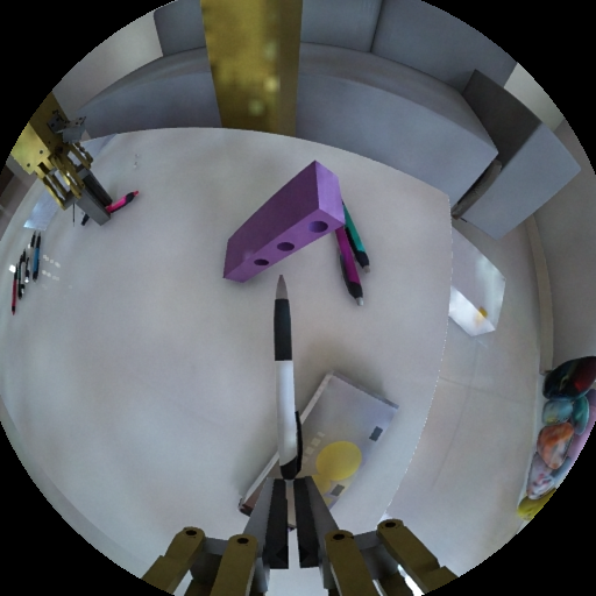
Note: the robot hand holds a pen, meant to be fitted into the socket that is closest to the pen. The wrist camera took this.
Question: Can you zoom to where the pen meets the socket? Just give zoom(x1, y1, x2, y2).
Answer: zoom(220, 210, 350, 340)
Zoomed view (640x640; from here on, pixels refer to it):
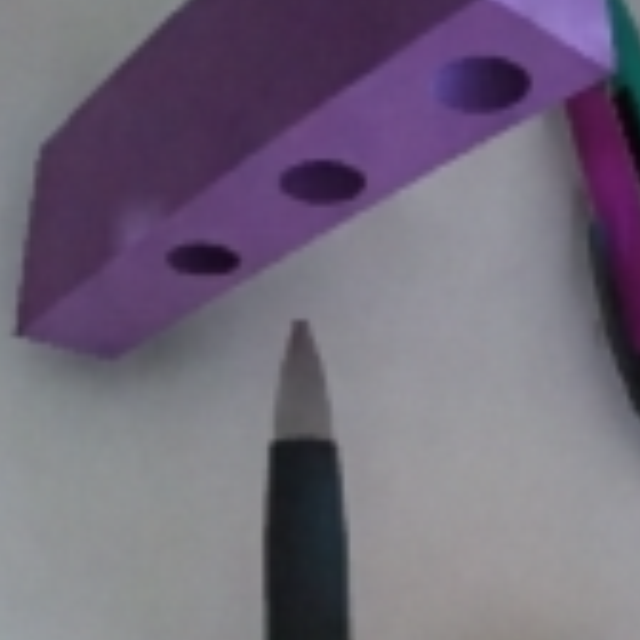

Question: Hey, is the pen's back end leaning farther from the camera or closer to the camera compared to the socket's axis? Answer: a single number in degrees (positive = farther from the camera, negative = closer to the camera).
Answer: -0.5

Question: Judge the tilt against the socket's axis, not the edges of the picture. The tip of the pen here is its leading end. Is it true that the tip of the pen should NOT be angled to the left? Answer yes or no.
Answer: yes

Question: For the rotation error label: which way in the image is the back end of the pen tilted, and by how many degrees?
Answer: Right, 1.9°

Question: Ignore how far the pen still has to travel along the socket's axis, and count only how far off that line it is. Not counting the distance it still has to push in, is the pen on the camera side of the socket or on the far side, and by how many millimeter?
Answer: On the far side, 5.0 mm.

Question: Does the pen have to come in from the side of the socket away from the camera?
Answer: Yes

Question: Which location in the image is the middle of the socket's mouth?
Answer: [322, 183]

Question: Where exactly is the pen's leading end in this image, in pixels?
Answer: [300, 321]

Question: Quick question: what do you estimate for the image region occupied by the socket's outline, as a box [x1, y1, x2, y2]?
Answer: [278, 160, 365, 204]

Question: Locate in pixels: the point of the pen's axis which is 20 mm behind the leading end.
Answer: [303, 466]

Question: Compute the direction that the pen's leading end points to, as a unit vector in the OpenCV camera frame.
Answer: [-0.04, -0.95, 0.30]

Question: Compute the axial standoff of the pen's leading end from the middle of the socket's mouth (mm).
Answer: 18.6

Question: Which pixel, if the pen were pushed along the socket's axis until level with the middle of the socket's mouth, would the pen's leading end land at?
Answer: [303, 200]

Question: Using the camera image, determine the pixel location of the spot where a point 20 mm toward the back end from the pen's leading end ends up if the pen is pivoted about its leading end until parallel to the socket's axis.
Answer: [298, 466]
